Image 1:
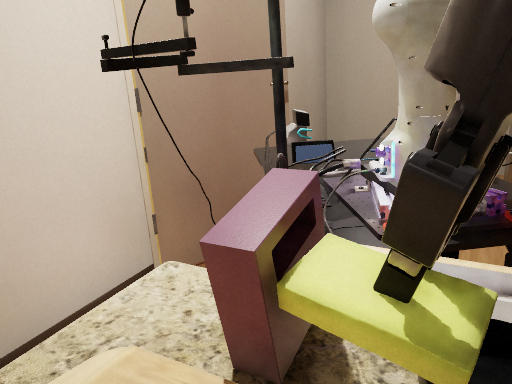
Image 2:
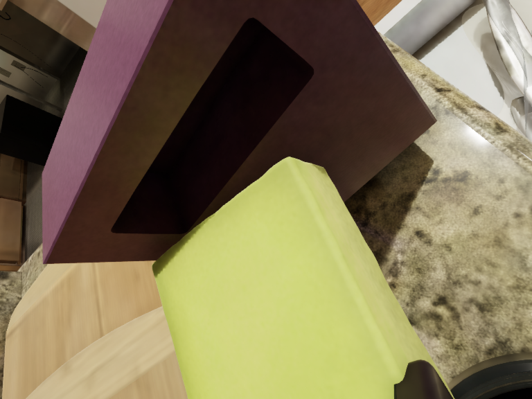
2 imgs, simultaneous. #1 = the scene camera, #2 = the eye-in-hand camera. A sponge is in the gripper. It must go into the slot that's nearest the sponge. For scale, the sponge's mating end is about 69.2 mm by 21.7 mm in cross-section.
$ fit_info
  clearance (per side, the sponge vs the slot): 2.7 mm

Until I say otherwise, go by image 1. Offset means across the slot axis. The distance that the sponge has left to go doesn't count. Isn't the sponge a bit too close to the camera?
Yes
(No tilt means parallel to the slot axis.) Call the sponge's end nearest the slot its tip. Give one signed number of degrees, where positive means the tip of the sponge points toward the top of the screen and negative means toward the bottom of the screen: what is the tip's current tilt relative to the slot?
11
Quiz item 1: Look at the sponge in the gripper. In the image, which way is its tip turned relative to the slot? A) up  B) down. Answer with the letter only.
A
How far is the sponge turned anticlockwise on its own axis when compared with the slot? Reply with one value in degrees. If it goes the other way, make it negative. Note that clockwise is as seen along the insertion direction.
-1
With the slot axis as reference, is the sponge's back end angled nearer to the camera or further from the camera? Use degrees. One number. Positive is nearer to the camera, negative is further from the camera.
+3
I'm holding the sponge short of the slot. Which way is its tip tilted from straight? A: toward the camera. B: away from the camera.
B
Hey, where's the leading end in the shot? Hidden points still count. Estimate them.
[302, 267]
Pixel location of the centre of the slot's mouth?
[296, 236]
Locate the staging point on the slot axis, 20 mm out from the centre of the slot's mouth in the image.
[322, 240]
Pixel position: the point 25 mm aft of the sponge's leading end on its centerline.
[334, 280]
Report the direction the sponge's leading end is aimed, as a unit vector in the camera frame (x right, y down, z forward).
[-0.80, -0.27, 0.54]
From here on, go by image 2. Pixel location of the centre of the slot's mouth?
[204, 159]
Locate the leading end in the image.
[227, 217]
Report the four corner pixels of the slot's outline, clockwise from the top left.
[245, 9], [318, 72], [184, 235], [108, 232]
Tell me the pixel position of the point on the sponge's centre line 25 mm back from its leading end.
[255, 288]
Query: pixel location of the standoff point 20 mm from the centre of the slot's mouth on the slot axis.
[228, 211]
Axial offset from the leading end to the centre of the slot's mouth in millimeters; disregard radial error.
9.0 mm
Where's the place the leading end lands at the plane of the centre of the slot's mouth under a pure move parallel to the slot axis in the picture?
[218, 197]
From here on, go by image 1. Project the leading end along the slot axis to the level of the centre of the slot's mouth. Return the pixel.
[291, 264]
